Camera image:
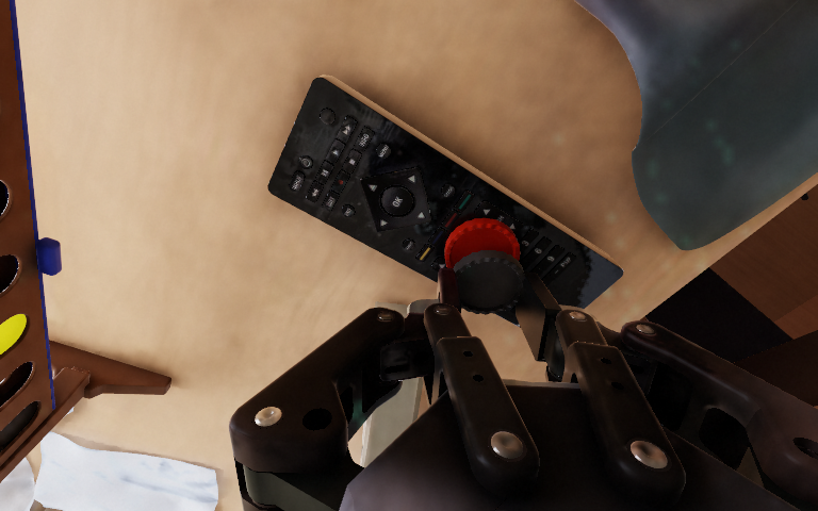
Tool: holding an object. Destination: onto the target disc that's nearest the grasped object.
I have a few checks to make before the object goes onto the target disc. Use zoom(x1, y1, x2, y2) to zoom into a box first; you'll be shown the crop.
zoom(400, 170, 570, 340)
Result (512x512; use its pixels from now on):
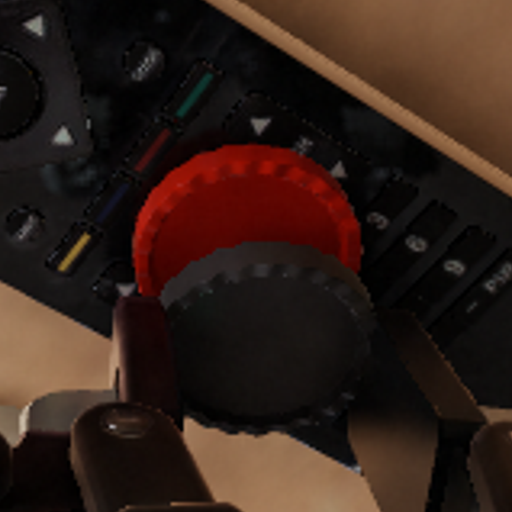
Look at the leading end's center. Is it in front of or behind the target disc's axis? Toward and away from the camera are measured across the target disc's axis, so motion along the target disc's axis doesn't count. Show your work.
Leading end at x=258, y=328, target disc at x=247, y=262
Gap along the axis ≈ 3.9 mm
Pushed straight on, it lands at x=255, y=313
Its miss has a component of 50.9 px away from the viewer
Scale that way ≈ 5.57 px/mm
Offset = 50.9 / 5.57 = 9.1 mm
Answer: behind
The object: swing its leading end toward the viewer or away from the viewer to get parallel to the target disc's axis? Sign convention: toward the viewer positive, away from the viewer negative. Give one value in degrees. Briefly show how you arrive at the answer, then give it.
If it were straight, the object would be seen about 36° from end-on
It's seen about 41° from end-on
Its back end leans 41 - 36 = 5° away from the viewer, so its leading end points toward the viewer
Answer: -5
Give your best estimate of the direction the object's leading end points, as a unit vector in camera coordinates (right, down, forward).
[0.05, -0.60, 0.80]
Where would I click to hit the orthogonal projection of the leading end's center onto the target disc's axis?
x=250, y=277
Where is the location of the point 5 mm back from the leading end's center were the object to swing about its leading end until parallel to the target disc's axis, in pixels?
x=262, y=348
